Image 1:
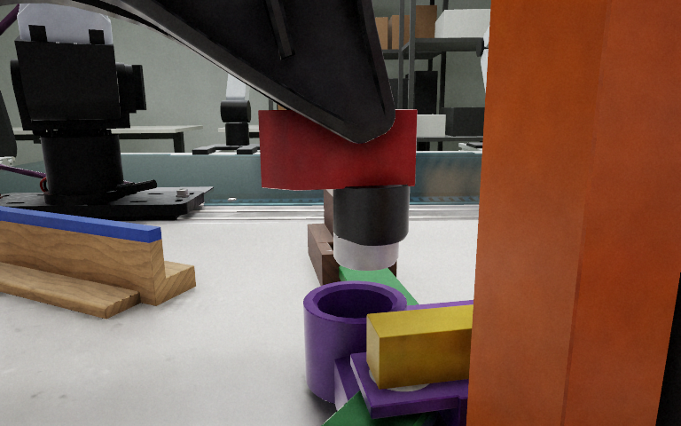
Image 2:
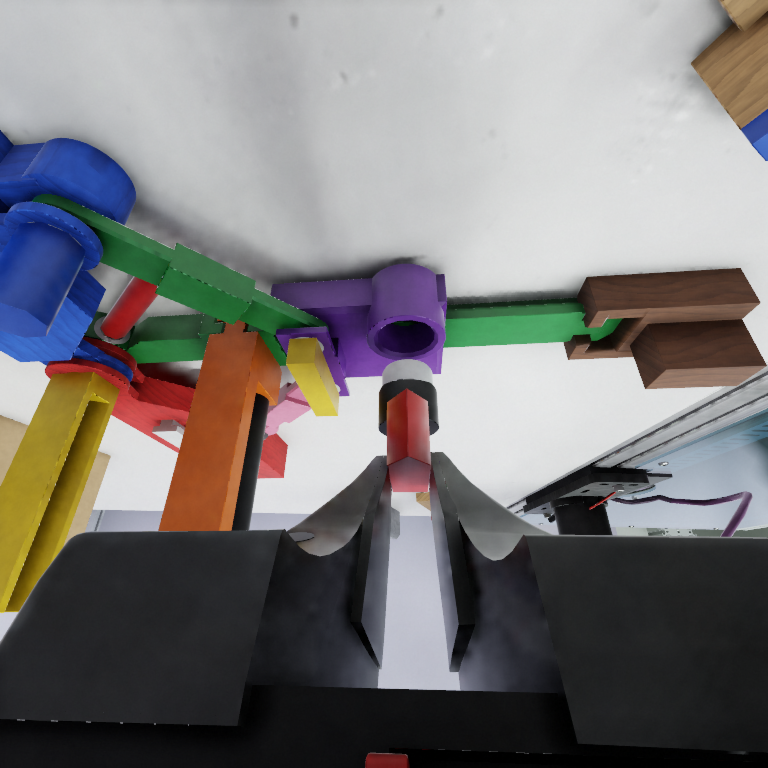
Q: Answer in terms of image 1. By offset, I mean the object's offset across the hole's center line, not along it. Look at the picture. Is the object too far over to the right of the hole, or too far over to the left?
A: right
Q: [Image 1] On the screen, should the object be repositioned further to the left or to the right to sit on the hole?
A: It should be repositioned further to the left.
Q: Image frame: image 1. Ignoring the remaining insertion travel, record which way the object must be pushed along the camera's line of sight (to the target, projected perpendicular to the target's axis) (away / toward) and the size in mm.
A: Toward, 0.8 mm
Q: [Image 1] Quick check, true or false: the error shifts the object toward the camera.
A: False
